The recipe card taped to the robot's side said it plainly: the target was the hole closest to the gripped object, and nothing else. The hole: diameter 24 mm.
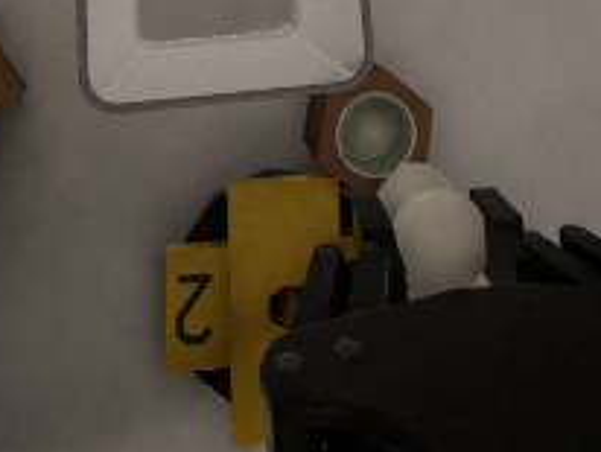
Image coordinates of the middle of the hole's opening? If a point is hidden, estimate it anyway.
(376, 134)

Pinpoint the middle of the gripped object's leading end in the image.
(415, 204)

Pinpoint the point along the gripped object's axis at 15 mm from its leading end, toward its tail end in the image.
(428, 224)

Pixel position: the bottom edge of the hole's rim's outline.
(376, 174)

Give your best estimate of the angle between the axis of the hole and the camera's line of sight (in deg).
20

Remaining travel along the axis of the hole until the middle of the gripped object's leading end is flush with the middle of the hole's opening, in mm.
Hard to tell at this size: roughly 14 to 38 mm. A closer look would help.

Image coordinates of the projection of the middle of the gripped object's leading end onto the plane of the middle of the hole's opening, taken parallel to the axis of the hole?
(397, 185)

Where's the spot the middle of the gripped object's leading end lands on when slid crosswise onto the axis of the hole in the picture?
(391, 149)

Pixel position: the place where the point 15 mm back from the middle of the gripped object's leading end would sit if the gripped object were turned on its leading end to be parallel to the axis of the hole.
(433, 224)

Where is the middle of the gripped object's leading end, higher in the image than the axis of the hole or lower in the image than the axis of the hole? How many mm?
15.5 mm lower

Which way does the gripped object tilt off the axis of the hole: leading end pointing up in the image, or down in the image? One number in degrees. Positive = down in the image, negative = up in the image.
0
